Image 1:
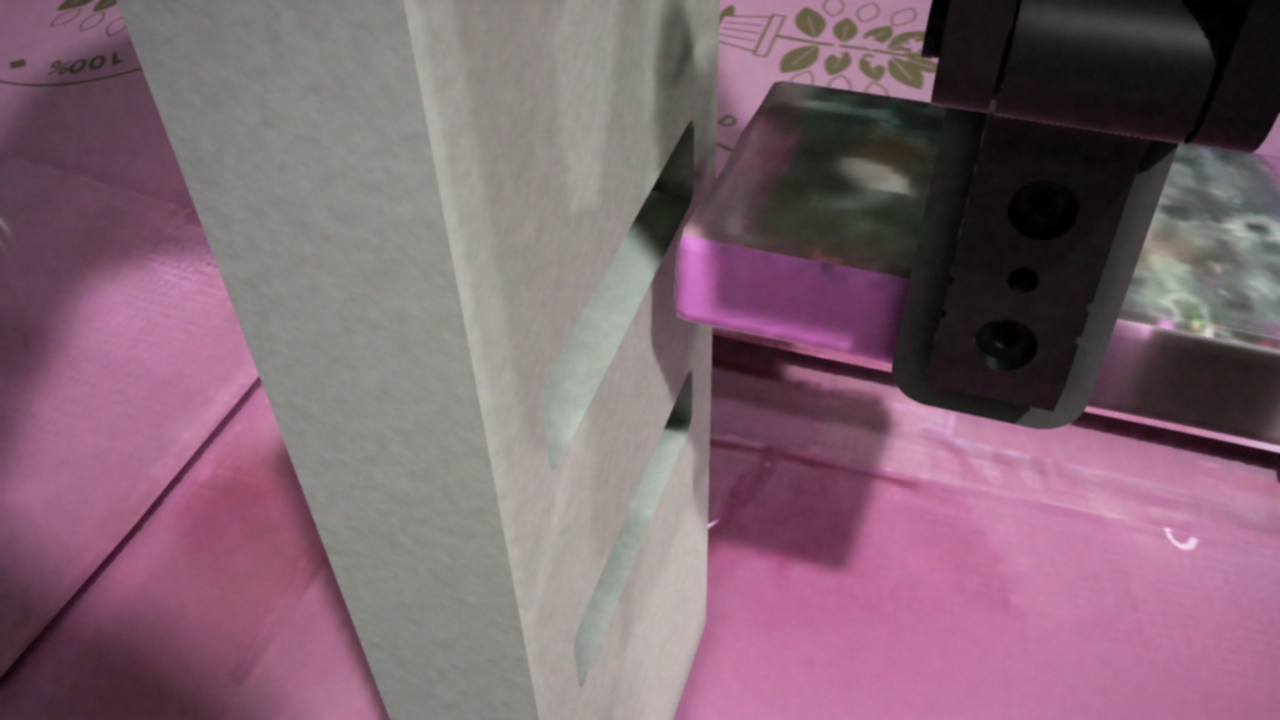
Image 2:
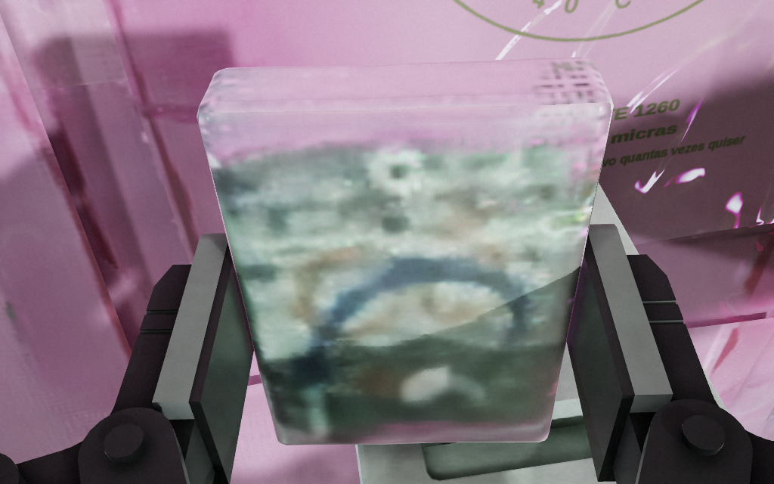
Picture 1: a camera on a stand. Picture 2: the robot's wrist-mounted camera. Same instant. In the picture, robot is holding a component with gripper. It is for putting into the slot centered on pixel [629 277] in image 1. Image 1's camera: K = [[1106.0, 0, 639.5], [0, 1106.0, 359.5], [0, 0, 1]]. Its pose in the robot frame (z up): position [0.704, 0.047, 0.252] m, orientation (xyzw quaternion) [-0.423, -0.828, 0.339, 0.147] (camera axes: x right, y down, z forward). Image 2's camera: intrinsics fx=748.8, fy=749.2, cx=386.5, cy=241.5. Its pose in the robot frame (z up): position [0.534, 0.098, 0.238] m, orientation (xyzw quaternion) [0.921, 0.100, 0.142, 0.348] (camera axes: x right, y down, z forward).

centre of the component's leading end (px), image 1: (724, 185)
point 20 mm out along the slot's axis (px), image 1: (783, 308)
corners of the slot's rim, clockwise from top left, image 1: (694, 112), (693, 198), (551, 479), (539, 390)
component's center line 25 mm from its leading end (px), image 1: (894, 216)
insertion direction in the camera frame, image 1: [-0.95, -0.20, 0.25]
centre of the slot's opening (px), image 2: (552, 431)
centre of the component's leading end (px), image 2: (411, 419)
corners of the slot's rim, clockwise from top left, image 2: (415, 421), (664, 385), (693, 442), (428, 482)
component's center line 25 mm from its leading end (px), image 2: (409, 343)
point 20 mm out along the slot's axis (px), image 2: (565, 375)
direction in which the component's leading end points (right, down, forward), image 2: [0.04, 0.74, 0.67]
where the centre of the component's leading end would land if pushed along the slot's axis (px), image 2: (411, 431)
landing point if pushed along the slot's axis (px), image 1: (696, 180)
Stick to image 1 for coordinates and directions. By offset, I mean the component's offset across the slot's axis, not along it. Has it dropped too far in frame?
No
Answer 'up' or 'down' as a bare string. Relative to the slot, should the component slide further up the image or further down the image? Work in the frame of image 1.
down
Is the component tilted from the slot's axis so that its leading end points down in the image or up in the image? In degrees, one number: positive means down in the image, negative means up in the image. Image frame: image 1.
-0.5
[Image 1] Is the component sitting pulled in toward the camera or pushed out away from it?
Pushed out away from the camera, 26.3 mm.
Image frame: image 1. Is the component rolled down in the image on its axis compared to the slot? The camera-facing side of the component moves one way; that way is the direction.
no
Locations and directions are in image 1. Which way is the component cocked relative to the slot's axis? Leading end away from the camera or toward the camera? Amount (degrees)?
1.1° toward
